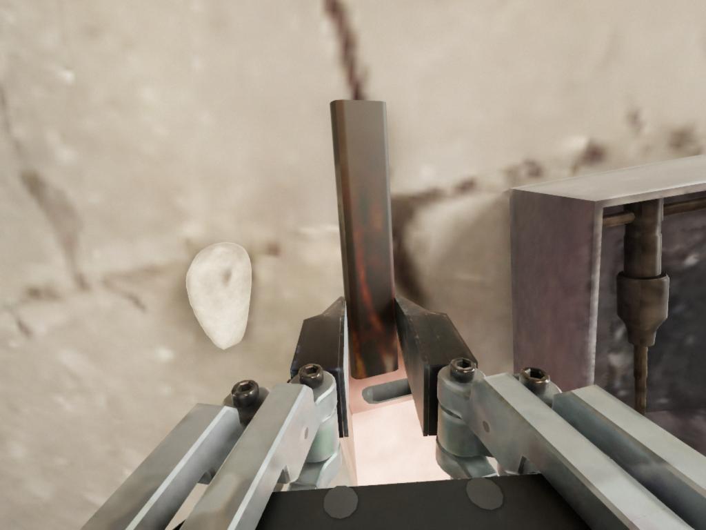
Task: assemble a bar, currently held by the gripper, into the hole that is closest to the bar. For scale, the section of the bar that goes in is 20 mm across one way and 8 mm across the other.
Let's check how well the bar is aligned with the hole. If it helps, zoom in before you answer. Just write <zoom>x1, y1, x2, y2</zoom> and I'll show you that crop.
<zoom>240, 190, 490, 440</zoom>
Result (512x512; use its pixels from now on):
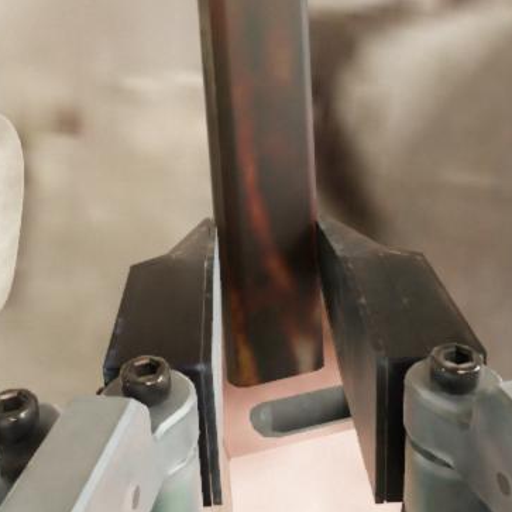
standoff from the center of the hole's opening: 4 mm
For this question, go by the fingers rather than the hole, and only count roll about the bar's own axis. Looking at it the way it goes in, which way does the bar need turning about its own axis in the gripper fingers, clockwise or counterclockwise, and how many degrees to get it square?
19° clockwise
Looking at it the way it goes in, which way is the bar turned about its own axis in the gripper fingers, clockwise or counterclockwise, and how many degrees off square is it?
19° counterclockwise
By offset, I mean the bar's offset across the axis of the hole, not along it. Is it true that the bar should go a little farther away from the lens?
No
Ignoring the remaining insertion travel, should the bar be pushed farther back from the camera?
No.
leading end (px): (275, 369)
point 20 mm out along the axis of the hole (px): (311, 315)
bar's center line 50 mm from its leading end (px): (260, 118)
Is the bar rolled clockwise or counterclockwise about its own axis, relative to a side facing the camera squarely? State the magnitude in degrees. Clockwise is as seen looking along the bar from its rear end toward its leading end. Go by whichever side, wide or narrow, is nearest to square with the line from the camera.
counterclockwise, 21°
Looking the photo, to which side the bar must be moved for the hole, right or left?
Right
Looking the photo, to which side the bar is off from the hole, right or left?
Left
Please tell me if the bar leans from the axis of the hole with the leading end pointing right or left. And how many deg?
0°
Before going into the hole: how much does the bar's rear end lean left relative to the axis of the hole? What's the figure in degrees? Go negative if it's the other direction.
0
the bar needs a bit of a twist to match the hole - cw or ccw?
cw
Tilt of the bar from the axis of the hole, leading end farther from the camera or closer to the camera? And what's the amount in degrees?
closer, 5°
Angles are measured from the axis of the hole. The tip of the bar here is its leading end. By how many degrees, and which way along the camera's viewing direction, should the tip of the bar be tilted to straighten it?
5° away from the camera
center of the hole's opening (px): (315, 409)
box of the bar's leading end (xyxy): [226, 352, 324, 388]
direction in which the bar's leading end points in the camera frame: [0.07, 0.98, 0.20]
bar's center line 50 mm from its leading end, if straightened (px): (260, 123)
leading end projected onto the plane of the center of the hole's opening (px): (276, 389)
